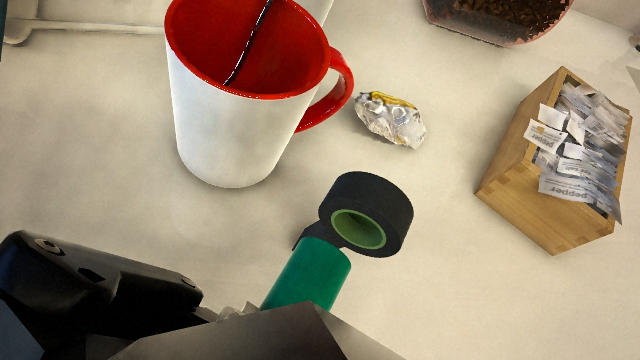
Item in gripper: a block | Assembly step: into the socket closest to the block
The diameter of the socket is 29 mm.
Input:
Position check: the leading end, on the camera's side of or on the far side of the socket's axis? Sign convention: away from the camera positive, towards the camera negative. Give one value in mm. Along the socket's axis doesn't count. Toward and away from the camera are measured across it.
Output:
-11.9

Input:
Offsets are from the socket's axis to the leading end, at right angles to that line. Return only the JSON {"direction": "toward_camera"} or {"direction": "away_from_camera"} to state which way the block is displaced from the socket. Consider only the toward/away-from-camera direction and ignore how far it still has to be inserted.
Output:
{"direction": "toward_camera"}

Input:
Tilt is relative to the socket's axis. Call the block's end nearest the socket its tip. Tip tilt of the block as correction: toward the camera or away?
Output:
As correction, the tip should be tilted 3° away from the camera.

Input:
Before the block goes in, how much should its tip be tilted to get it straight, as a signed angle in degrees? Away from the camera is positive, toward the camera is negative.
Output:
+3°

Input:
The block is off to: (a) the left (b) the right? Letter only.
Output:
a

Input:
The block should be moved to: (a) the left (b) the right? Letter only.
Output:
b

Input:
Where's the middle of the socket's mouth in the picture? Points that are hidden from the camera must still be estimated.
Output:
[357, 229]

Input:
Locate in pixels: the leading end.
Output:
[325, 253]

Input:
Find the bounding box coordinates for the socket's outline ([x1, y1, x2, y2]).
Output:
[334, 212, 382, 246]

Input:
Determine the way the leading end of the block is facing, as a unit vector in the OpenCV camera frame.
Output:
[0.47, -0.72, 0.52]

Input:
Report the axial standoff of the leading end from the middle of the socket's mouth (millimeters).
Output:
27.9 mm

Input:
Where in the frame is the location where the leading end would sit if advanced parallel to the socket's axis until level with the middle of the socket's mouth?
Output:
[349, 211]

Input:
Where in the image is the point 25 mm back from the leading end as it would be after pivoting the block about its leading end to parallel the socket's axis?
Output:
[301, 297]
